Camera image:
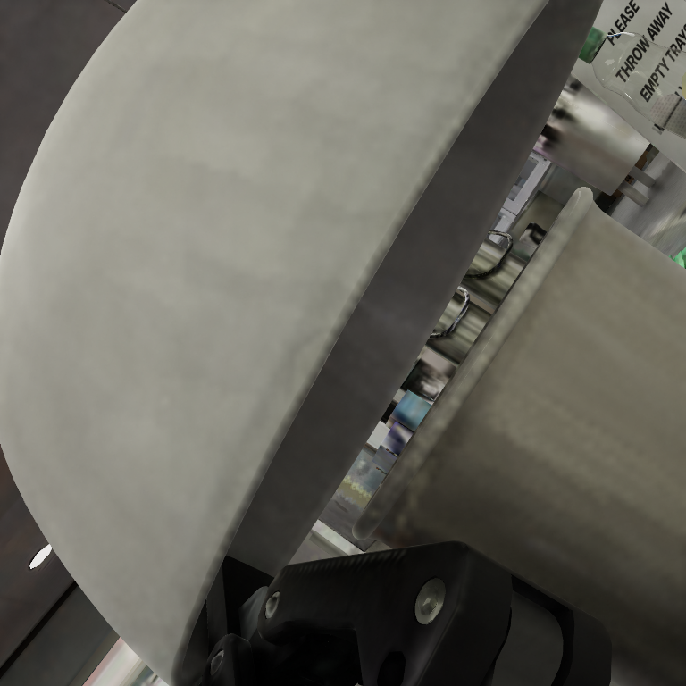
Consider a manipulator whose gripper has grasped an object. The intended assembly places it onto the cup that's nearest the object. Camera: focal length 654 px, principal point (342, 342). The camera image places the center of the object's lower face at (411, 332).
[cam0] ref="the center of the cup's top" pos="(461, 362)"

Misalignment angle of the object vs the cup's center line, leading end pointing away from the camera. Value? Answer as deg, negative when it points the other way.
0
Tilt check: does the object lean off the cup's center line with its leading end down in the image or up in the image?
Up
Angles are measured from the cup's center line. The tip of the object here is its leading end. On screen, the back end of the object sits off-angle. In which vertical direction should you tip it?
Up
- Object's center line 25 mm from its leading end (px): (320, 279)
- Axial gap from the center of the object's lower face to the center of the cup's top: 13 mm
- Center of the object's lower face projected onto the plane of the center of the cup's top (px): (460, 363)
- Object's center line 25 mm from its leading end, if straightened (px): (323, 275)
